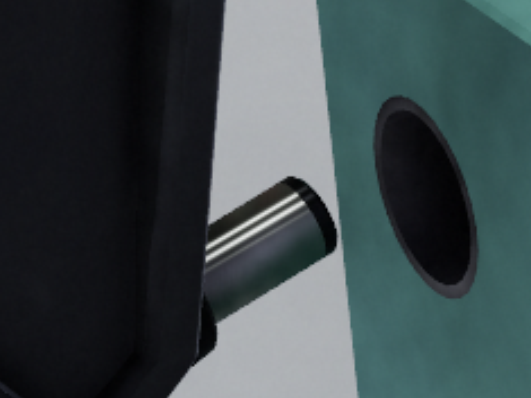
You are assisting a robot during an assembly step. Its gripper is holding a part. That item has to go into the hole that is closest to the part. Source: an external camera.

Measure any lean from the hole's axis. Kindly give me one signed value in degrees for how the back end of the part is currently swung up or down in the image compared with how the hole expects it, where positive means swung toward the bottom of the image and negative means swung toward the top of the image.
+12°

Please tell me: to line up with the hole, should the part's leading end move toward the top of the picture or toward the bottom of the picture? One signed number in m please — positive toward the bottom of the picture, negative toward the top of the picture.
0.0013

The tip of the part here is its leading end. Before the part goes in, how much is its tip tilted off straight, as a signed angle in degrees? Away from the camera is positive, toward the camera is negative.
-4°

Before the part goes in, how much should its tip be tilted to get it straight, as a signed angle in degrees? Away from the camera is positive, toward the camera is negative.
+4°

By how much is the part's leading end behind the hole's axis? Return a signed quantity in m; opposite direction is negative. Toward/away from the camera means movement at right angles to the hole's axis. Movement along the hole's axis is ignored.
0.0036

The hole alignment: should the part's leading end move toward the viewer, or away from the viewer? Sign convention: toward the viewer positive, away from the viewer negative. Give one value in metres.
0.0036

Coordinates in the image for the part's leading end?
(315,211)

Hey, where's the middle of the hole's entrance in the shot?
(425,197)

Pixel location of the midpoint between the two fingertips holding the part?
(157,251)

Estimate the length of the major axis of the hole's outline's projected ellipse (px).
183 px

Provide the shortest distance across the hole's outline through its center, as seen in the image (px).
72 px

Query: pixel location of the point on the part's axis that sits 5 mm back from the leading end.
(249,251)

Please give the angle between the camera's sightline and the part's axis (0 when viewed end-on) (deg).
72°

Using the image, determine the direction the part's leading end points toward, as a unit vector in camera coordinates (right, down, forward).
[0.83, -0.51, 0.23]

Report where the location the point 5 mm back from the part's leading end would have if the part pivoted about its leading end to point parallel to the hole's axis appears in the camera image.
(244,235)

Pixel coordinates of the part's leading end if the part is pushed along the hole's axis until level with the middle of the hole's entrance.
(396,184)

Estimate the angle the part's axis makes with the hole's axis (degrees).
13°
